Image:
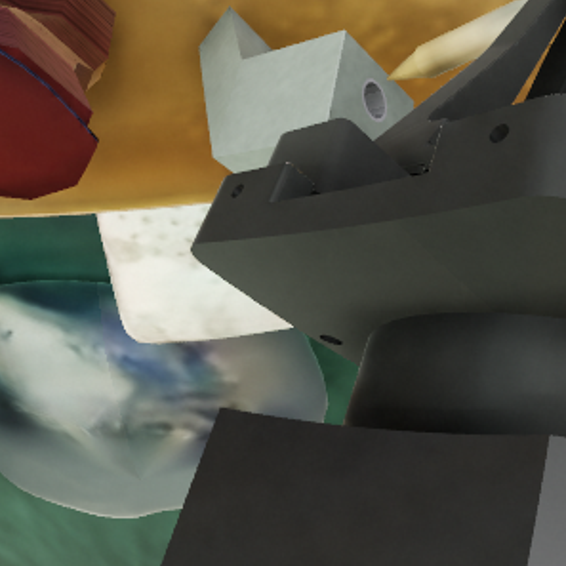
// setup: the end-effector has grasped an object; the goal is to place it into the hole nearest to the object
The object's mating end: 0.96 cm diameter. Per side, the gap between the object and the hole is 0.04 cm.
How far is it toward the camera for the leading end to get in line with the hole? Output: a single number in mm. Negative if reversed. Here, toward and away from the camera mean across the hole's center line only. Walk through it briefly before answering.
Leading end at x=388, y=79, hole at x=374, y=100
Gap along the axis ≈ 0.8 mm
Pushed straight in, it lands at x=385, y=79
Its miss has a component of 16.0 px away from the camera
Scale that way ≈ 1.81 px/mm
Offset = 16.0 / 1.81 = 8.8 mm
=> +8.8
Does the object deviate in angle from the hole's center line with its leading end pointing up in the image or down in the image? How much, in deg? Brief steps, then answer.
Leading end at x=388, y=79
30 mm back along its center line: x=476, y=38
If it were straight, that would be at x=483, y=53
The difference has a component of 15.9 px up in the image
At about 3.74 px/mm, that's 15.9 / 3.74 = 4.3 mm
Its back end leans asin(4.3 / 30) = 8° that way, so its leading end points down in the image
=> down, 8°
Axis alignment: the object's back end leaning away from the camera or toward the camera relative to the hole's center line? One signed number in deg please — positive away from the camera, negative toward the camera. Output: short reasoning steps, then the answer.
If it were straight, the object would be seen about 61° from end-on
It's seen about 59° from end-on
Its back end leans 61 - 59 = 2° toward the camera, so its leading end points away from the camera
=> -2
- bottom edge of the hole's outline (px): x=379, y=118
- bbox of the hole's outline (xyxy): [364, 82, 385, 118]
